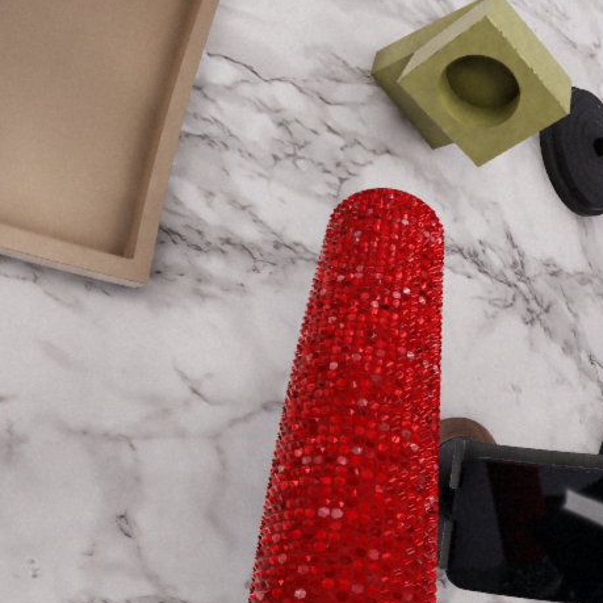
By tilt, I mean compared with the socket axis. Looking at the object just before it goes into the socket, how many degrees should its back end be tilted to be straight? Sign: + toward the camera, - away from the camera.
-4°
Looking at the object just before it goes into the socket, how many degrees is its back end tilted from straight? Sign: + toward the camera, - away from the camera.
+4°
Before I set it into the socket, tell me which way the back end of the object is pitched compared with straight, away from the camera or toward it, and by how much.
Toward the camera by 4°
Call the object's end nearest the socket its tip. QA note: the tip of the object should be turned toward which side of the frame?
Right
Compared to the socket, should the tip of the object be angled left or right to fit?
Right.
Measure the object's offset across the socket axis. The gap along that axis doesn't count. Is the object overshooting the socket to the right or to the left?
left
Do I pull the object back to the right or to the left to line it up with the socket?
right
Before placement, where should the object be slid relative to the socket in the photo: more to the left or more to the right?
It should be slid more to the right.
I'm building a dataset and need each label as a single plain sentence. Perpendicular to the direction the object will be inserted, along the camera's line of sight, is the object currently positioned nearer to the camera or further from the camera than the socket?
It is positioned nearer to the camera.
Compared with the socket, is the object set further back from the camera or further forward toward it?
Further forward
